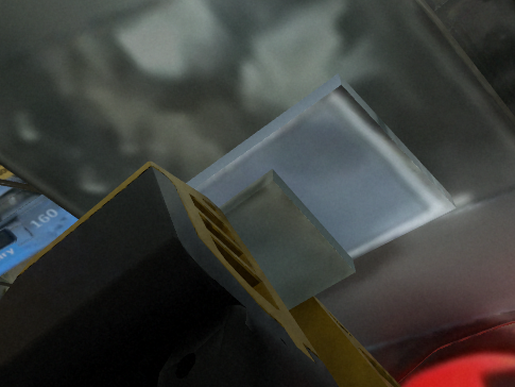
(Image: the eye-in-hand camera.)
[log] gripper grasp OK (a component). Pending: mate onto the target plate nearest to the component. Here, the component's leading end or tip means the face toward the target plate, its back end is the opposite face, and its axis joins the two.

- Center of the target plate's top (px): [228, 252]
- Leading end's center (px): [225, 273]
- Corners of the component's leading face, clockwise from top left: [102, 290], [271, 168], [357, 255], [187, 357]
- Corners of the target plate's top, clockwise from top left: [42, 288], [344, 81], [457, 208], [156, 360]
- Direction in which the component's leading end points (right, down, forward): [0.07, -0.47, 0.88]
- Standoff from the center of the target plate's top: 7 mm
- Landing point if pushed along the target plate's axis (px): [226, 253]

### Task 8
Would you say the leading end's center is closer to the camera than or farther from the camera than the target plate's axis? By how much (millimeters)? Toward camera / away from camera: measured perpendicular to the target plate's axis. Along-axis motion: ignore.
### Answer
0 mm

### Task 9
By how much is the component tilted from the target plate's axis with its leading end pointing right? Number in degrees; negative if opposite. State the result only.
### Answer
0

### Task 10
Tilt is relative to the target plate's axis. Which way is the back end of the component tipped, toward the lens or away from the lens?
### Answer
Toward the lens

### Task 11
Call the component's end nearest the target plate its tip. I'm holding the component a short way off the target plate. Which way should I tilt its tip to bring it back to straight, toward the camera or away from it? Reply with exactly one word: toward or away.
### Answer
toward
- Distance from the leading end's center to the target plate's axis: 1 mm
